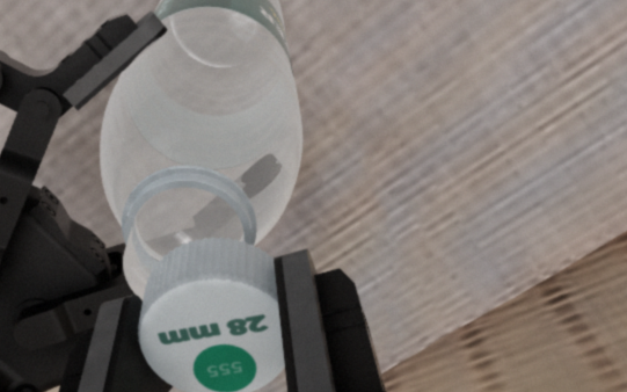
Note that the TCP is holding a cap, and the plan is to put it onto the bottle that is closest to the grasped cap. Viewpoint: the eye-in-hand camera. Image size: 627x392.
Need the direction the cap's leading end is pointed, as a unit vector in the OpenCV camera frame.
[0.02, -0.44, 0.90]

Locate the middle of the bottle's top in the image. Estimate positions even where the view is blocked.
[183, 267]

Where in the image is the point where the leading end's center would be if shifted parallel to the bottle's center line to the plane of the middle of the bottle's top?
[219, 283]

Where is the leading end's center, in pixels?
[218, 299]

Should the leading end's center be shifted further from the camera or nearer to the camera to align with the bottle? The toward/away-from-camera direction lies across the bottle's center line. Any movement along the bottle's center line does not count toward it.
nearer

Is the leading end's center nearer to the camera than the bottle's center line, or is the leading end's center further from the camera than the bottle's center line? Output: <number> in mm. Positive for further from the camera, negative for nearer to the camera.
+3

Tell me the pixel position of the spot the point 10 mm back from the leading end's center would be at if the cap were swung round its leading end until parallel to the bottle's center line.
[216, 330]

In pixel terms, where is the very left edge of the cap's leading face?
[144, 291]

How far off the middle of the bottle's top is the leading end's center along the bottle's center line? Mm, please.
6 mm

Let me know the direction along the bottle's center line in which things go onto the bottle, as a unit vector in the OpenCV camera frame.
[0.03, -0.44, 0.90]

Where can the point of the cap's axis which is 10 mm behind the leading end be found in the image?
[216, 330]

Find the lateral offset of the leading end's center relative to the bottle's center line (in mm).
9
